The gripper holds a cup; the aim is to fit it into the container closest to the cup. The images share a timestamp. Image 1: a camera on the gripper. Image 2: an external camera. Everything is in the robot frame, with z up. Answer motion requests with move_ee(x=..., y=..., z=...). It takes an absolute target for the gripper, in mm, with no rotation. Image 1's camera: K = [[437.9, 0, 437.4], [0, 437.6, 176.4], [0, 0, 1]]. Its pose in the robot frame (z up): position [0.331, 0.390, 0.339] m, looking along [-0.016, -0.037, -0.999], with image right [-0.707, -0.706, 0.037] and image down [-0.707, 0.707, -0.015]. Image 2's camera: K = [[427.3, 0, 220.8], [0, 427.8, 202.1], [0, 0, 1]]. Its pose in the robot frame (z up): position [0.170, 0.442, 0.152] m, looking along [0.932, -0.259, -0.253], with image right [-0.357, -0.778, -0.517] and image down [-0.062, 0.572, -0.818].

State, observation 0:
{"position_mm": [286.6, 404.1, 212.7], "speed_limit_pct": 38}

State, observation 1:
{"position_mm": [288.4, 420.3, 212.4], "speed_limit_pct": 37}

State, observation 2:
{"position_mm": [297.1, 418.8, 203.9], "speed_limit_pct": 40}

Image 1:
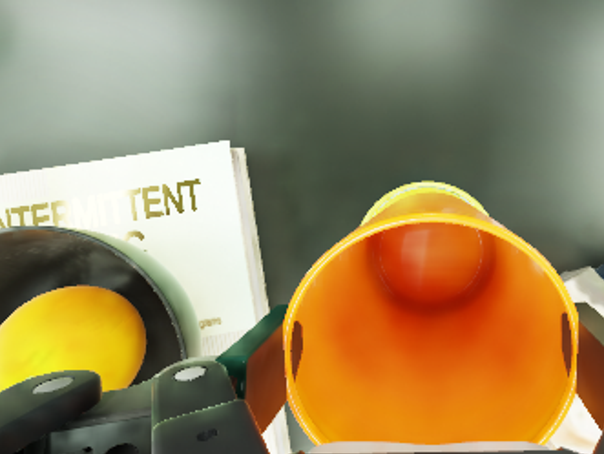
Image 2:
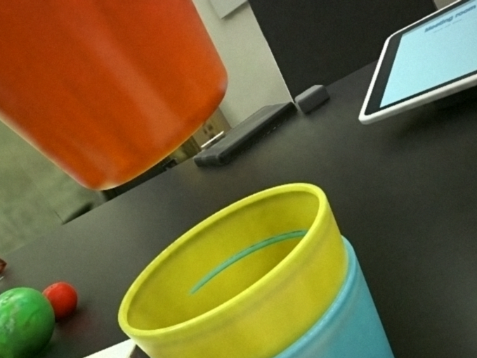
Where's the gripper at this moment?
[297.1, 418.8, 203.9]

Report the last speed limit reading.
40%

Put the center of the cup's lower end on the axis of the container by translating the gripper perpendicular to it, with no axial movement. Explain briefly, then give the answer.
Now at [297.1, 418.8, 203.9]
Move by [-4.5, 5.8, 0.0]
x: 297.1 - 4.5 = 292.6
y: 418.8 + 5.8 = 424.6
z: 203.9 + 0.0 = 203.9
Final answer: move_ee(x=292.6, y=424.6, z=203.9)

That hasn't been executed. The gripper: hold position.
move_ee(x=297.1, y=418.8, z=203.9)
